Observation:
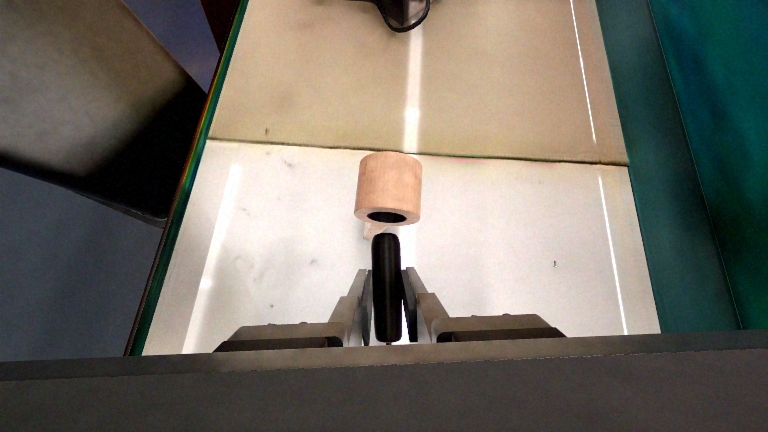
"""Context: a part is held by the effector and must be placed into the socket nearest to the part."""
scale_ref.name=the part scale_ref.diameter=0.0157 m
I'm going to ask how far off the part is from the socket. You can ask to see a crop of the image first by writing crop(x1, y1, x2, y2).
crop(320, 200, 510, 390)
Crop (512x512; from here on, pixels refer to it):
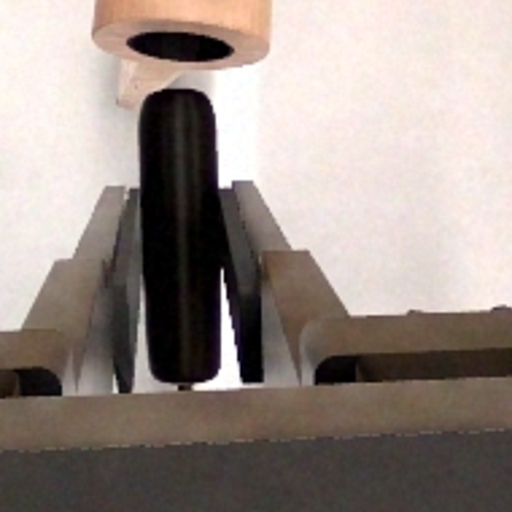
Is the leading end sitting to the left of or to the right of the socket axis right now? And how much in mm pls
0 mm
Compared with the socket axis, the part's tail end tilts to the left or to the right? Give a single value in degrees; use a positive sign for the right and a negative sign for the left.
6
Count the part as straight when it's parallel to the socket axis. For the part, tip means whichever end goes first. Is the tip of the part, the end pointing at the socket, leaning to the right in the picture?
No
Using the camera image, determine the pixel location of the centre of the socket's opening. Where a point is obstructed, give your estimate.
(180,47)
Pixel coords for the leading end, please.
(176,92)
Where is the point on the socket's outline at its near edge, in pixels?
(181,32)
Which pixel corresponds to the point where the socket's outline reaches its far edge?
(179,60)
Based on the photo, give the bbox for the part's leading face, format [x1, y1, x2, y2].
[143, 85, 209, 98]
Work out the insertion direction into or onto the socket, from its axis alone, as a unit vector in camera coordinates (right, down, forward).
[0.08, -0.96, 0.28]
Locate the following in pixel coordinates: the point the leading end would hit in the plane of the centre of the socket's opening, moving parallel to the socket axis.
(179,47)
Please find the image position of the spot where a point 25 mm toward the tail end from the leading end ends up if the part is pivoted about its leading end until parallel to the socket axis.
(165,219)
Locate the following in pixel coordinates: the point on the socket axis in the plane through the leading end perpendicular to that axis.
(176,92)
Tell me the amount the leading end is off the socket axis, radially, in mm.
0
